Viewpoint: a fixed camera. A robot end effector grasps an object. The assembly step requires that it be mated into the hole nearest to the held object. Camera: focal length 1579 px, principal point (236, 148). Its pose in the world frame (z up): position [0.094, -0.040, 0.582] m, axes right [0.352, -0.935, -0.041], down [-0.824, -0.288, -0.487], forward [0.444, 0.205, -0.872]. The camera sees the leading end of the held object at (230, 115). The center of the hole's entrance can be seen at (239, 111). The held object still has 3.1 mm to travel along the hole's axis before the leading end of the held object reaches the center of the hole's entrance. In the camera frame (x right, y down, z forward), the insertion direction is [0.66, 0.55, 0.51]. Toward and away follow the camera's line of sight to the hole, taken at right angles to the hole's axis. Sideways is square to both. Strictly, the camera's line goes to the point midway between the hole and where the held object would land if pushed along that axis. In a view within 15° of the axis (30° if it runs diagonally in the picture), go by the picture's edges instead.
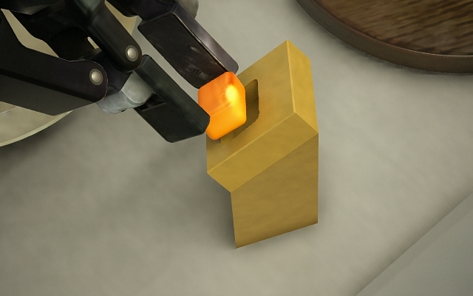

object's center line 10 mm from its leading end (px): (216, 99)
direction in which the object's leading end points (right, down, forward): [0.53, 0.62, 0.58]
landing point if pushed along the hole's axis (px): (236, 120)
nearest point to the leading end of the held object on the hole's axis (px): (234, 107)

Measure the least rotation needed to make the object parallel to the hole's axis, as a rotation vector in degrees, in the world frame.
[-9, -3, 3]

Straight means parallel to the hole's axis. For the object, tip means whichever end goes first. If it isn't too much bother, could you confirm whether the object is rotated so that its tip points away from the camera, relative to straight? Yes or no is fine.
Yes

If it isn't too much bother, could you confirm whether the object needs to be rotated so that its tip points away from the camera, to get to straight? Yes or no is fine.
No

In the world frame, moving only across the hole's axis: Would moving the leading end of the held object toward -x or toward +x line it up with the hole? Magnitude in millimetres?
4.1 mm +x

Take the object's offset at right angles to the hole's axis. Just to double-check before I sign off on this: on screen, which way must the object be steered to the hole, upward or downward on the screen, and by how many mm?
Upward, 3.3 mm

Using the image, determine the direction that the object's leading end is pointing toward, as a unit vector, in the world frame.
[-0.07, -0.55, -0.83]

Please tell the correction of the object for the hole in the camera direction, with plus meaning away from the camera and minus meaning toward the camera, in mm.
+2.4 mm

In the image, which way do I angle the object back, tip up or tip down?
Tip up

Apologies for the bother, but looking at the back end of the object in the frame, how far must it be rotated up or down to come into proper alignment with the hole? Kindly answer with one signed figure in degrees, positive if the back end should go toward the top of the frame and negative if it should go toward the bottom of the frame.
-8°

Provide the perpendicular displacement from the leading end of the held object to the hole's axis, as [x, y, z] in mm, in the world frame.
[4.1, 0.2, -0.2]
